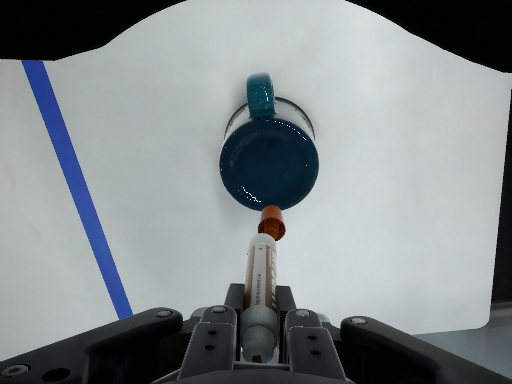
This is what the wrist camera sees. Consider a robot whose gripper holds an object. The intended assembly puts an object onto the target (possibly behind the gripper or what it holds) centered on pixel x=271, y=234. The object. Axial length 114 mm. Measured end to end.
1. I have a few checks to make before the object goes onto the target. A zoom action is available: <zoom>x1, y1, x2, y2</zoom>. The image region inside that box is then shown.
<zoom>210, 200, 310, 300</zoom>
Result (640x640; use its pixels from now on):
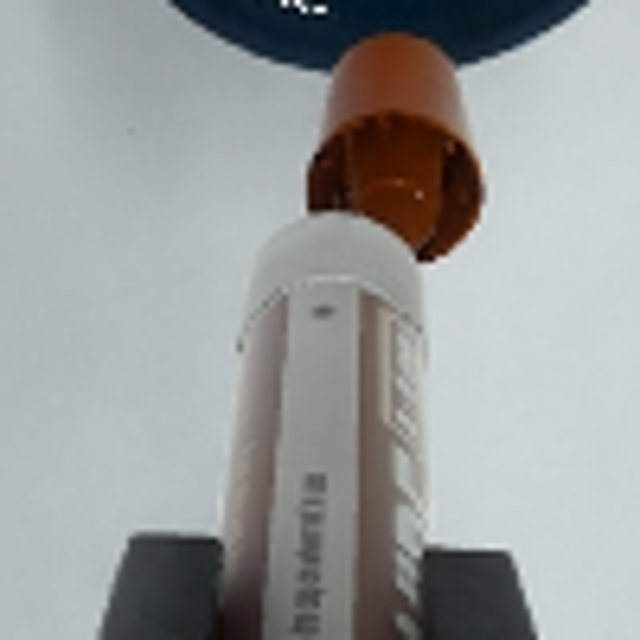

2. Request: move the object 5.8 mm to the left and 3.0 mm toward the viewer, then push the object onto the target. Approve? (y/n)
No. That move goes the wrong way. Tilt the object's back end 8 degrees away from the viewer, pivoting on its leading end. Shift the object 5.8 mm to the right and 3.0 mm toward the viewer. Then push it straight on.

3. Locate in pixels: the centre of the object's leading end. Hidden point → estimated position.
x=334, y=295

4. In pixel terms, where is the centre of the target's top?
x=394, y=218

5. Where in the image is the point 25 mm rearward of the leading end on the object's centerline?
x=330, y=410

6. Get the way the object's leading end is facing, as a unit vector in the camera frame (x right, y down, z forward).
[0.03, -0.27, 0.96]

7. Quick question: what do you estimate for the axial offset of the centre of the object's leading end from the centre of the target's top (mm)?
10.3 mm

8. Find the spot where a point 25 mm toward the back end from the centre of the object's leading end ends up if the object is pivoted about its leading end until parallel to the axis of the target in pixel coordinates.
x=328, y=443

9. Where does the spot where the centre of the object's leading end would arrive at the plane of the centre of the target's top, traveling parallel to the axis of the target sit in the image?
x=337, y=242
